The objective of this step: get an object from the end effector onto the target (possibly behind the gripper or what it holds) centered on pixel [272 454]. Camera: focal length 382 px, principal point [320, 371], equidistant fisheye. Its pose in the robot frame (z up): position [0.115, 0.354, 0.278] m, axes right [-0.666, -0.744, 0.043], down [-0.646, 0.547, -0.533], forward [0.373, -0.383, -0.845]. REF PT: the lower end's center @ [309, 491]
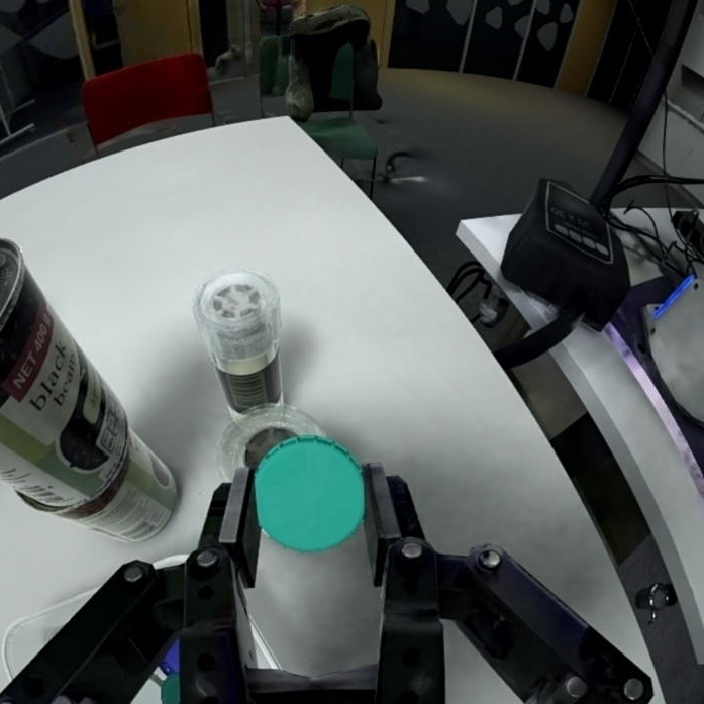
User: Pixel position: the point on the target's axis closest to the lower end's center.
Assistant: [270, 442]
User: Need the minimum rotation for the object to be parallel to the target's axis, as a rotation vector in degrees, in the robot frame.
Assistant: [20, 20, 0]
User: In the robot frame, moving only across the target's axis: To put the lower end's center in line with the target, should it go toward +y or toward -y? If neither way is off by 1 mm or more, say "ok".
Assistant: -y
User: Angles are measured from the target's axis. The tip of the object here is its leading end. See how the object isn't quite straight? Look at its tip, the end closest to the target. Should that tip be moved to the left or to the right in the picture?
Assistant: Left
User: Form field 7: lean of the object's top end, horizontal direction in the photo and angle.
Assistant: Left, 5°
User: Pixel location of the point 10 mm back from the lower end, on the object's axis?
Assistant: [309, 499]
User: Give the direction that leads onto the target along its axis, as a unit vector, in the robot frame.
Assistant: [0.00, 0.00, -1.00]
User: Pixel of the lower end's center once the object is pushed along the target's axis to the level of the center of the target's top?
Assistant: [308, 499]
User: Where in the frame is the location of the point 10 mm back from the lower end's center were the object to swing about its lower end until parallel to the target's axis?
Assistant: [310, 484]
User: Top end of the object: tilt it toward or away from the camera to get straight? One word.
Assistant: away
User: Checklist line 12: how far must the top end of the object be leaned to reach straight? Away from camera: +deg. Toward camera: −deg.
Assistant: 28°
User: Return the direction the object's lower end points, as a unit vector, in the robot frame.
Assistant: [0.33, -0.33, -0.88]
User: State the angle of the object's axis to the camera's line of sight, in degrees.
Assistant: 14
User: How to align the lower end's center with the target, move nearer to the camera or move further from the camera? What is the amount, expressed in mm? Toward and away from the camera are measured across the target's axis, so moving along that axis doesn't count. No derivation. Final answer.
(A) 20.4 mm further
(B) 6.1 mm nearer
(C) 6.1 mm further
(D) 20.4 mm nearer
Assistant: A
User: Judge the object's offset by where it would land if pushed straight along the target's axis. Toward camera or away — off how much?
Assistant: 20.4 mm toward the camera.
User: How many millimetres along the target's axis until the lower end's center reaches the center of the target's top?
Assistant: 12.7 mm
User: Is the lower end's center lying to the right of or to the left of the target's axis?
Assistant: Right
